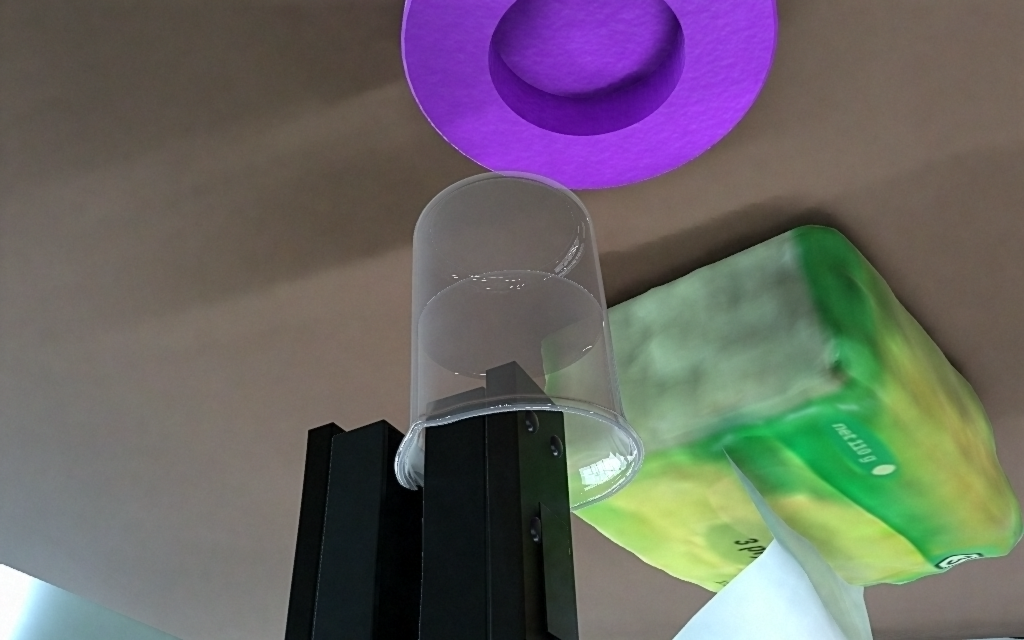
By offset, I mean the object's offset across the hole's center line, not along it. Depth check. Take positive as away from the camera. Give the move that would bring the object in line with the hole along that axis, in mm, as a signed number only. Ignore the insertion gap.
-24.5

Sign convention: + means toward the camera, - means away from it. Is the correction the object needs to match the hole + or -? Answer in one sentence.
The correction is +.

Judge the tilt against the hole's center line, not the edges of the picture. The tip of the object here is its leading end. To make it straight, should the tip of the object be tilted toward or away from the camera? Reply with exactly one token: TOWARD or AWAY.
TOWARD

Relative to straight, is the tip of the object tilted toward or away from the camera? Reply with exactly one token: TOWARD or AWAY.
AWAY

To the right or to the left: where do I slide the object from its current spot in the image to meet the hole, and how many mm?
To the right, 14.7 mm

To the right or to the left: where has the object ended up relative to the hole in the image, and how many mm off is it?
To the left, 14.7 mm

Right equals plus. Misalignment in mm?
-14.7 mm

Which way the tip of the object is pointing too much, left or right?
It points too much to the left.
